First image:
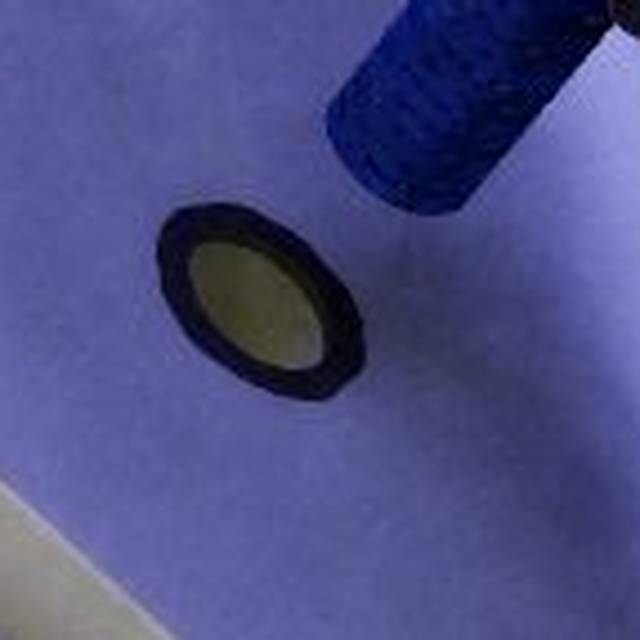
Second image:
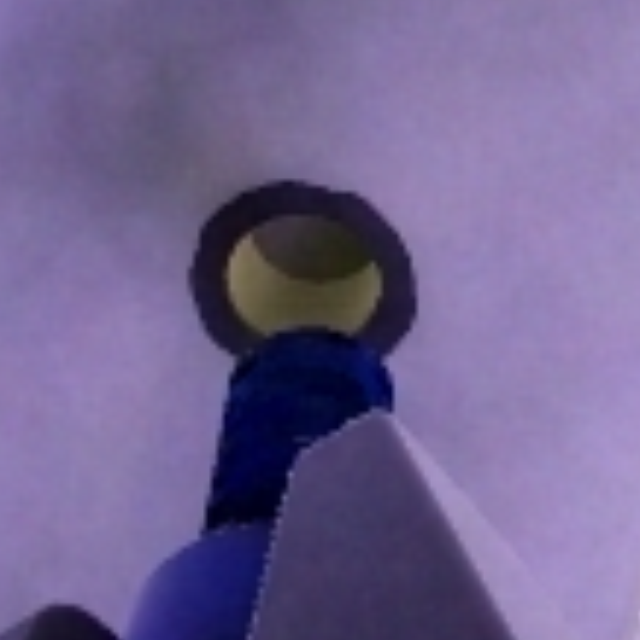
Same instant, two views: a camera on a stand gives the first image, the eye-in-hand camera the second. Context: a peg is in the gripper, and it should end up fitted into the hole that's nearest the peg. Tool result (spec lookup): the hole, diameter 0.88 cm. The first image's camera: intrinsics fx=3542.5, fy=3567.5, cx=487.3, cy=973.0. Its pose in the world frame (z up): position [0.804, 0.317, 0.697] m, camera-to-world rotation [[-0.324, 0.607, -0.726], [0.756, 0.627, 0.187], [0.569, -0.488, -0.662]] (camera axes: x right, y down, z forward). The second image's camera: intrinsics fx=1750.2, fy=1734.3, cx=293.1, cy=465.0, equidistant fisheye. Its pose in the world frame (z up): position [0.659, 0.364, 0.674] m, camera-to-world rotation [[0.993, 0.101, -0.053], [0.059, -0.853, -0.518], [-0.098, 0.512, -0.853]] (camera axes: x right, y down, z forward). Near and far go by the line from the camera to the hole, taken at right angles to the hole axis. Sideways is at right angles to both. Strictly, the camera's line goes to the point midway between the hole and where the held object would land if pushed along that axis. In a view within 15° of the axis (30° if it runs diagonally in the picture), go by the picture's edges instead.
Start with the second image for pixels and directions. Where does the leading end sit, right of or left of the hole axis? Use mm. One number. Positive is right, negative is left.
+1.6
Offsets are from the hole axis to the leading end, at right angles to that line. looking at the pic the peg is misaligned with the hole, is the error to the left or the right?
to the right
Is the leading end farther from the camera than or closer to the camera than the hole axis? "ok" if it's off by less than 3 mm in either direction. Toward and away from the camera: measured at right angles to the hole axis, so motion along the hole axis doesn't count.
ok
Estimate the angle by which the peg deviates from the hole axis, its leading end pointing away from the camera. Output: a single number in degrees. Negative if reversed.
-1.2
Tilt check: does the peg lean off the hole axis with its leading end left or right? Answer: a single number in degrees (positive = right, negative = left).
-2.5
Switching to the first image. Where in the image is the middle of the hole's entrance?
[261, 299]
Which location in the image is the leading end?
[398, 152]
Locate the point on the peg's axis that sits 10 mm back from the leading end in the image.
[507, 17]
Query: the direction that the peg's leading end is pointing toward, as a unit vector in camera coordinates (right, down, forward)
[-0.54, 0.48, 0.70]
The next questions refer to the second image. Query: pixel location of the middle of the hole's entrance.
[302, 285]
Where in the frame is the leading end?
[310, 394]
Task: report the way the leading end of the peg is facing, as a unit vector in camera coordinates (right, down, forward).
[0.06, -0.54, 0.84]
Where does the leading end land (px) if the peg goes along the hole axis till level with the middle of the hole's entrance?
[331, 282]
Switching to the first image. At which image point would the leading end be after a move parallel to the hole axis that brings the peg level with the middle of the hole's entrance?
[255, 319]
